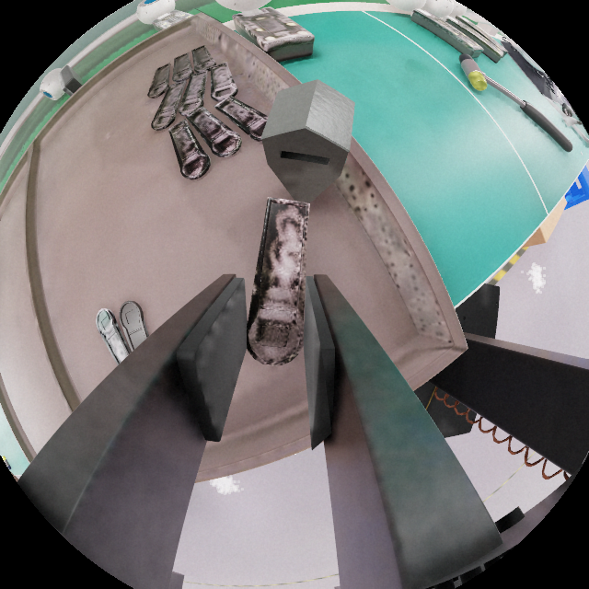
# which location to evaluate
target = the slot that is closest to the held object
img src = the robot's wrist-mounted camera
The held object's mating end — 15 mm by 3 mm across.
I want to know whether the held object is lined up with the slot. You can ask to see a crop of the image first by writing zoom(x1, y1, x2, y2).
zoom(150, 80, 400, 330)
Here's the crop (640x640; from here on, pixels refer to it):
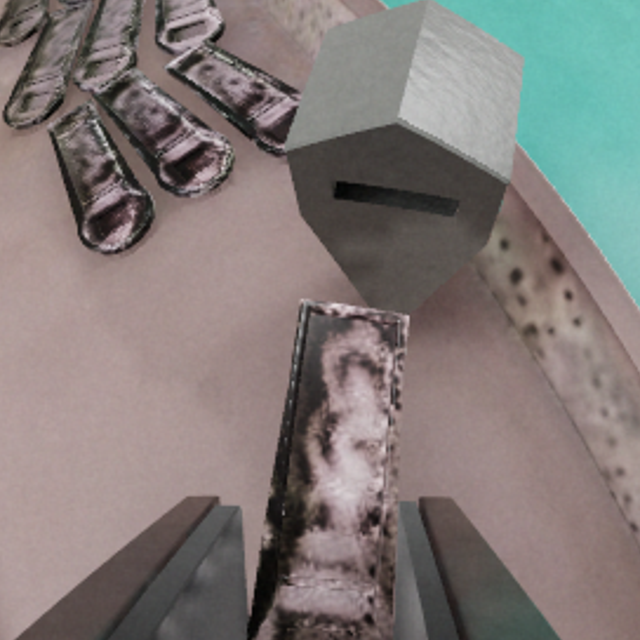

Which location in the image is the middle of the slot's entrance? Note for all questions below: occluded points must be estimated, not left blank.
(394, 198)

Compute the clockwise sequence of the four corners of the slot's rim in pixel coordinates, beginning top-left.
(330, 180), (459, 200), (455, 217), (332, 198)

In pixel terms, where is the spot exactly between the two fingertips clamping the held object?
(318, 591)

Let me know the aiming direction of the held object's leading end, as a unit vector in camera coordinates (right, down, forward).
[0.10, -1.00, -0.01]

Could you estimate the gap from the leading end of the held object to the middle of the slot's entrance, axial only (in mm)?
13.6

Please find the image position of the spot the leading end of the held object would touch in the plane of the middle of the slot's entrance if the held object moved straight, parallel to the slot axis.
(373, 226)

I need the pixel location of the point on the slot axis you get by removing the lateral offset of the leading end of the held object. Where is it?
(374, 287)

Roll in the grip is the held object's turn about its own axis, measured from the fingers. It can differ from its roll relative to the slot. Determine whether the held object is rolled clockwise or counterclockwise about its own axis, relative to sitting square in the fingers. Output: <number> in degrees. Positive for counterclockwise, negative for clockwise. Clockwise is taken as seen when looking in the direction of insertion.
-10

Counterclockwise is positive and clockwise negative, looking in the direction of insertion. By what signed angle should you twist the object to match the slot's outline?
+12°

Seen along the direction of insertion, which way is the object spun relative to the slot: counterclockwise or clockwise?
It's spun clockwise.

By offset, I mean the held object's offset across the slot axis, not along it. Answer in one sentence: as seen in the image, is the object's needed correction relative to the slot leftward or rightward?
Its needed correction is rightward.

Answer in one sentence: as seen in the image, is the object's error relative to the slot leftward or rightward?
Its error is leftward.

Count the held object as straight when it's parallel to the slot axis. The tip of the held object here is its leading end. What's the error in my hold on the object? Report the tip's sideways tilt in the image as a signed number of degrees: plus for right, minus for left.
-5°

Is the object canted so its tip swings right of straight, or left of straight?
Left

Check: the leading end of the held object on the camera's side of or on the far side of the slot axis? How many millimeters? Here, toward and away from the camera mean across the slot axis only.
8.4 mm to the far side

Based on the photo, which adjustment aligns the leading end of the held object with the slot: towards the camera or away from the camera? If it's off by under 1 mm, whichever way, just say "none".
Towards

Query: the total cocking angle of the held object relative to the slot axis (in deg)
5
